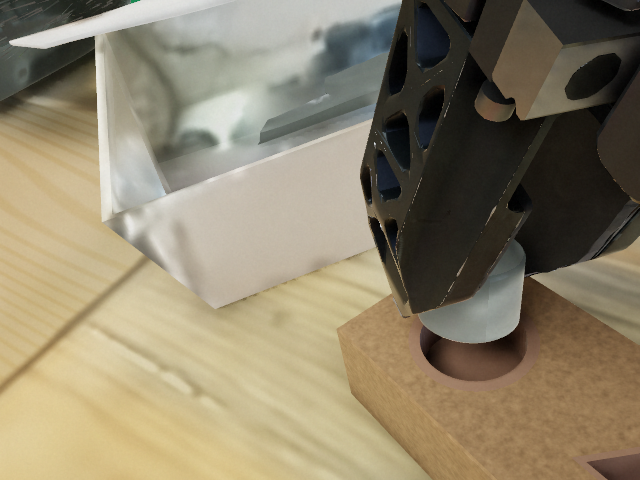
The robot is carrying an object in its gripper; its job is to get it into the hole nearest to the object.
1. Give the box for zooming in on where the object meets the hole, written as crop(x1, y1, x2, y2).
crop(350, 220, 580, 450)
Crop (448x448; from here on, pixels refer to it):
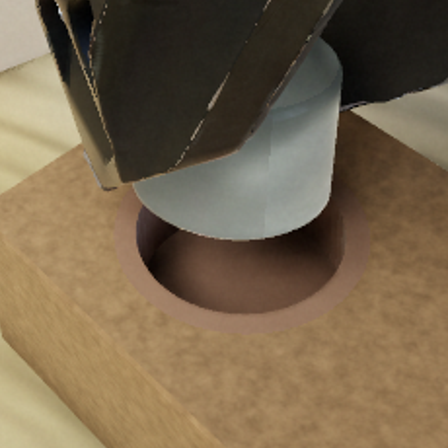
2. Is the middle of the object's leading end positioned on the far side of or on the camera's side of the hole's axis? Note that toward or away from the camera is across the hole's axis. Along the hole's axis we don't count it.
Far side
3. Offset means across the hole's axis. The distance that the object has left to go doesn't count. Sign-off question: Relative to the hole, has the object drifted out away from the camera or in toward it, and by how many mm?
Out away from the camera, 1.5 mm
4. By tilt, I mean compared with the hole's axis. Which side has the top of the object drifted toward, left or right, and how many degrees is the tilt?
Right, 4°
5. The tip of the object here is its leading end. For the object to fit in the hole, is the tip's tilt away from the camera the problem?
No
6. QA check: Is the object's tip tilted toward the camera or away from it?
The tip is tilted 12° toward the camera.
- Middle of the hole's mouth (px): (238, 230)
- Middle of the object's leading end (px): (228, 182)
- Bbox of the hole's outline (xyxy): [136, 156, 346, 313]
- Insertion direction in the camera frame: [0.17, 0.76, 0.63]
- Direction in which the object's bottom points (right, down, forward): [0.07, 0.87, 0.48]
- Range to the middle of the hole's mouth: 14.7 cm
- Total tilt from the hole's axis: 12 degrees
